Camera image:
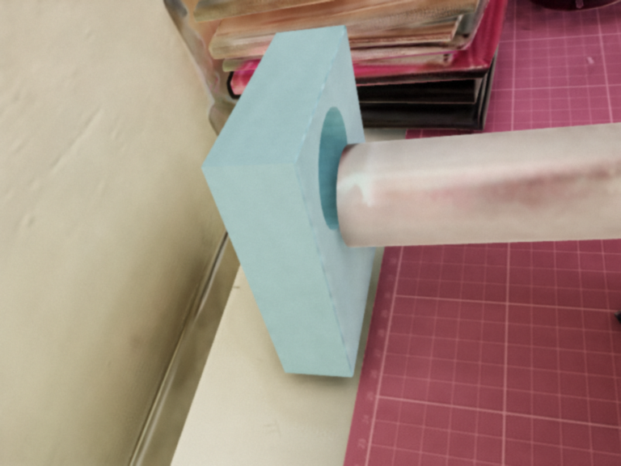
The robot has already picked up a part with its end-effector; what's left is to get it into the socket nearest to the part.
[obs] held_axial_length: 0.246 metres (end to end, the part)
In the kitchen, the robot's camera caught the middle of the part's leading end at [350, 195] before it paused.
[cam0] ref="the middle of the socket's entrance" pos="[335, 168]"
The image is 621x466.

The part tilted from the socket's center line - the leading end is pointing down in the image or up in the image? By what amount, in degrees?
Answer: Down, 2°

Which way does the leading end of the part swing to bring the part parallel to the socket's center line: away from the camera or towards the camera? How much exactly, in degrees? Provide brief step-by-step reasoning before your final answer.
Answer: If it were straight, the part would be seen about 77° from end-on
It's seen about 75° from end-on
Its back end leans 77 - 75 = 2° towards the camera, so its leading end points away from the camera
So: Towards, 2°

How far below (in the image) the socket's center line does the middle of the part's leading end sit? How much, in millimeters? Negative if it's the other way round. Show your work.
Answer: Leading end at [350, 195], socket at [335, 168]
Gap along the axis ≈ 1.0 mm
Pushed straight in, it lands at [347, 195]
Its miss has a component of 27.2 px down in the image
Scale that way ≈ 2.63 px/mm
Offset = 27.2 / 2.63 = 10.3 mm
So: +10.3

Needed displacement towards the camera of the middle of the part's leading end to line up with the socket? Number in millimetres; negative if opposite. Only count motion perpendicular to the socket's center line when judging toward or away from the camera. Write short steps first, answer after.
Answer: Leading end at [350, 195], socket at [335, 168]
Gap along the axis ≈ 1.0 mm
Pushed straight in, it lands at [347, 195]
Its miss has a component of 12.0 px away from the camera
Scale that way ≈ 0.61 px/mm
Offset = 12.0 / 0.61 = 19.7 mm
So: +19.7

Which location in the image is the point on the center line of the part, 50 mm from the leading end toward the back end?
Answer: [481, 187]

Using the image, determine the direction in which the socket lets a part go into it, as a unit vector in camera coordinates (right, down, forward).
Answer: [-0.96, 0.01, 0.29]

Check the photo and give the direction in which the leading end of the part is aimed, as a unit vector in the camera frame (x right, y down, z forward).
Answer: [-0.95, 0.03, 0.32]

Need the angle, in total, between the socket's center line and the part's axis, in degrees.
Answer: 3°
